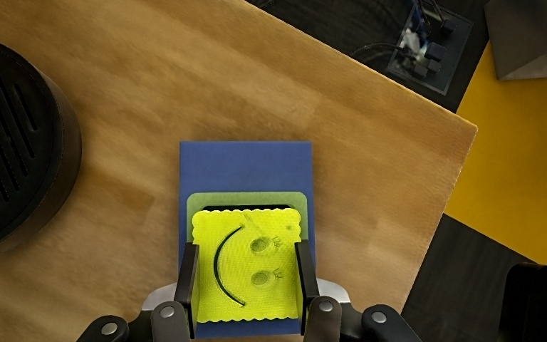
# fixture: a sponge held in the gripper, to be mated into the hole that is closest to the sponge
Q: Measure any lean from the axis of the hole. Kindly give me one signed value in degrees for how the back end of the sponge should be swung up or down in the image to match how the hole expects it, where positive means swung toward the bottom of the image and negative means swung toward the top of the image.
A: -4°
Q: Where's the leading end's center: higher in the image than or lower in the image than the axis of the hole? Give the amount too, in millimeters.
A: Lower, 2.2 mm
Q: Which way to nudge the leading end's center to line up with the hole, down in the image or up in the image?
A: Up
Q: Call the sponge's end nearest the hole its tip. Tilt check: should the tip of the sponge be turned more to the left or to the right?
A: left
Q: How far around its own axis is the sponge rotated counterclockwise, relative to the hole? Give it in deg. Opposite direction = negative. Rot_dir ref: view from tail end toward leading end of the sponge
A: 1
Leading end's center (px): [247, 257]
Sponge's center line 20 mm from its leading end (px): [247, 264]
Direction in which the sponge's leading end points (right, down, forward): [-0.06, 0.07, 1.00]
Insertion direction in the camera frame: [-0.10, 0.13, 0.99]
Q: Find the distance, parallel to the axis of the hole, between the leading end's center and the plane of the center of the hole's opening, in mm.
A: Unclear when looking along the axis: roughly 0 to 18 mm. A side view would help.
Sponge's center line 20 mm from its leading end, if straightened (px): [249, 261]
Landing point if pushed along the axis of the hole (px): [247, 257]
